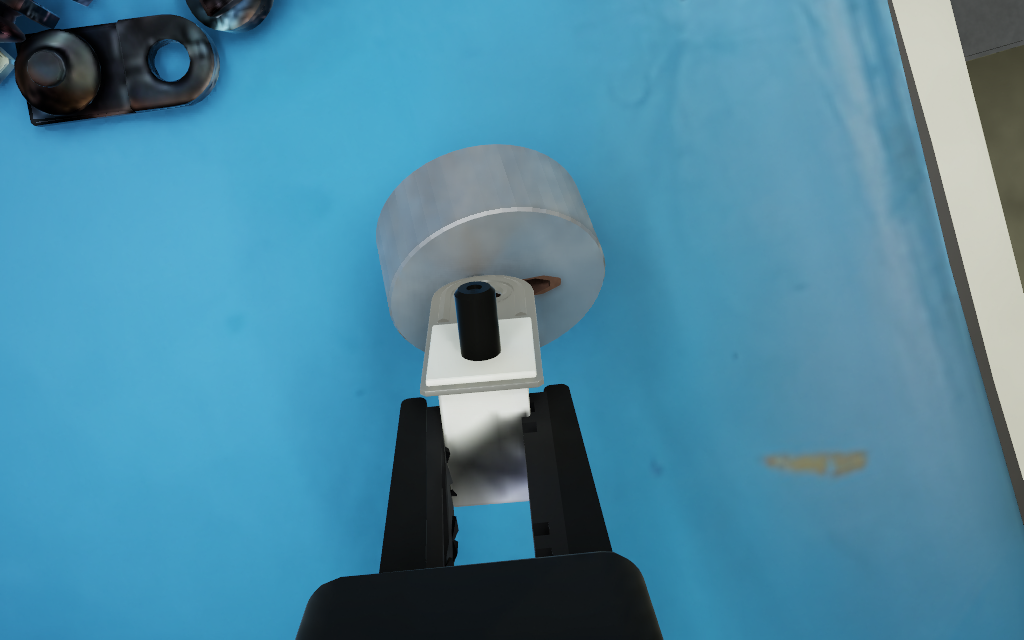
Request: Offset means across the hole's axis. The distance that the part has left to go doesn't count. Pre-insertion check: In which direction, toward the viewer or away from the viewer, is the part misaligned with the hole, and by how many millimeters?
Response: Toward the viewer, 5.7 mm
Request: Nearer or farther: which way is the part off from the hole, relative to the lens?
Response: Nearer
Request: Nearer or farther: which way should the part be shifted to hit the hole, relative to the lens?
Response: Farther
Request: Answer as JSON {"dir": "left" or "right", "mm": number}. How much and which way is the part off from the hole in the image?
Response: {"dir": "left", "mm": 2.0}
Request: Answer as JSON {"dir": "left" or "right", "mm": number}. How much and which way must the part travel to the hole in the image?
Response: {"dir": "right", "mm": 2.0}
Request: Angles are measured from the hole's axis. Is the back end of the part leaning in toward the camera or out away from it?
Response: toward
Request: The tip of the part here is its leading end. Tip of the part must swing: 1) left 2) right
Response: 1
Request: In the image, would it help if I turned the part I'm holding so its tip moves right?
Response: No
